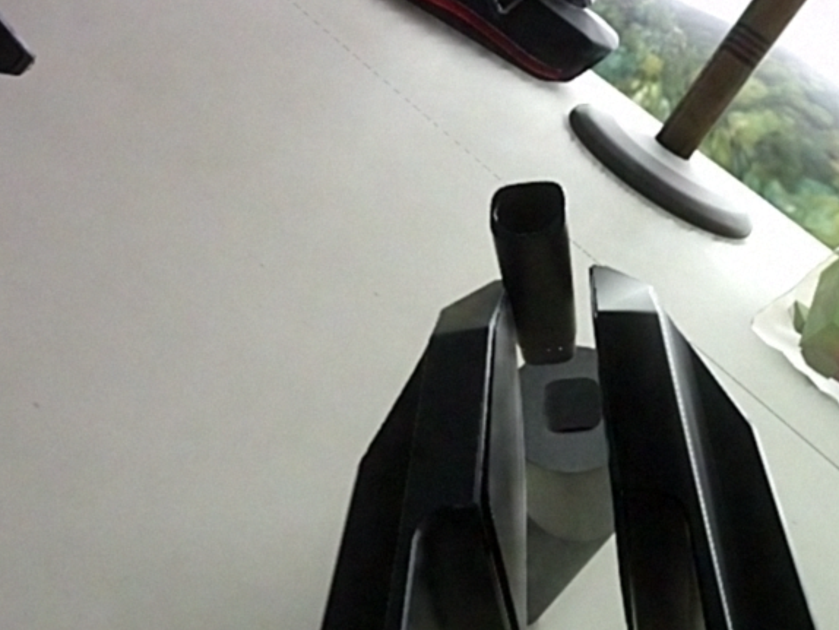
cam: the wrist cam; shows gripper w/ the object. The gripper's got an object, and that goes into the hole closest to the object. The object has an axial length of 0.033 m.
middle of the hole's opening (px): [571, 404]
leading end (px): [548, 342]
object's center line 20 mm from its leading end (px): [537, 268]
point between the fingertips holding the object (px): [541, 286]
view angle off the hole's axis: 29 deg
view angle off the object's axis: 33 deg
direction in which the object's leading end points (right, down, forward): [0.09, 0.65, 0.75]
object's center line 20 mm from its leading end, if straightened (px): [538, 266]
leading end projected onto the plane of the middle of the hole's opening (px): [555, 393]
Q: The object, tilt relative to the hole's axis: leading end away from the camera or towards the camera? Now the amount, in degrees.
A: 1 deg away
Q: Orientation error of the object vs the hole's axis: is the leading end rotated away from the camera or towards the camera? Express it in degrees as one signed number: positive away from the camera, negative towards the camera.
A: 1
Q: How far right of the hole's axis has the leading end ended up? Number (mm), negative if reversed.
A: -2.9
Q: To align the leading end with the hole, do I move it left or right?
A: right
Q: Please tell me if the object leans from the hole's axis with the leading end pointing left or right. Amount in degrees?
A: 1 deg right
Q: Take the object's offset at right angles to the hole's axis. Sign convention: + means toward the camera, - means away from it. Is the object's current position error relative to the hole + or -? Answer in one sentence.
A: The error is -.
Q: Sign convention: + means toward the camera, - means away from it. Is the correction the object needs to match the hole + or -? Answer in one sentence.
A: The correction is +.
